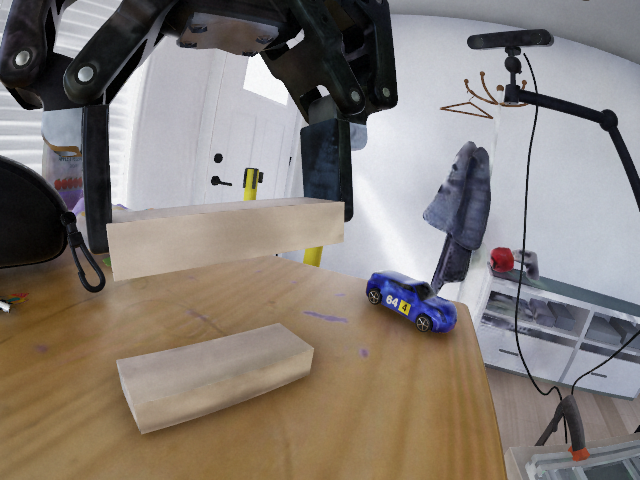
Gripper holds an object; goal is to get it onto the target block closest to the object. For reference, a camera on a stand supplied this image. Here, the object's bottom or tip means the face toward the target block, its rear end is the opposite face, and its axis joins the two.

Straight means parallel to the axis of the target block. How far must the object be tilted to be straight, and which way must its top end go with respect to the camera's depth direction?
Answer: 3 degrees, top end toward the camera

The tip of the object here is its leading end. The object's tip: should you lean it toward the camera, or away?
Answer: away

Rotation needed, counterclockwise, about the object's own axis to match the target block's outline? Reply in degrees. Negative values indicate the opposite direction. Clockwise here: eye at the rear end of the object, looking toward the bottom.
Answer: 7

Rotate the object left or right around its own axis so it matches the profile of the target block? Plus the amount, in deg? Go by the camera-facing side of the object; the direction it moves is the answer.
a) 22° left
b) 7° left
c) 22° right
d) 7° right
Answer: d

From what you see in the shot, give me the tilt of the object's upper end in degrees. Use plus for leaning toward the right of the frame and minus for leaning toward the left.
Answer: -8°

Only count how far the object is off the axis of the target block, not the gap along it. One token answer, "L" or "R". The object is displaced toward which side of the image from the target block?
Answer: R

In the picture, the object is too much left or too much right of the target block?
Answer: Too much right

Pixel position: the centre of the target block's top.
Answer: (220, 357)

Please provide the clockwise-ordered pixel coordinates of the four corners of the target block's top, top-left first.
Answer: (115, 359), (279, 321), (315, 348), (132, 406)

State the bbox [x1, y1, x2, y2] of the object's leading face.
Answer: [113, 231, 344, 282]

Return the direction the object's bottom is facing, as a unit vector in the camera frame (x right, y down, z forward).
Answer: [-0.01, 0.98, 0.22]

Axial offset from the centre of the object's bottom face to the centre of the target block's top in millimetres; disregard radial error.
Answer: 42.3 mm

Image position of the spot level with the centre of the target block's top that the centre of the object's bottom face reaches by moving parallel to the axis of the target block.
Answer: (225, 358)

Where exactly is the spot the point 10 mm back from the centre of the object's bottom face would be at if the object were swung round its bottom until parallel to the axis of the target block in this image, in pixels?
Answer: (233, 220)
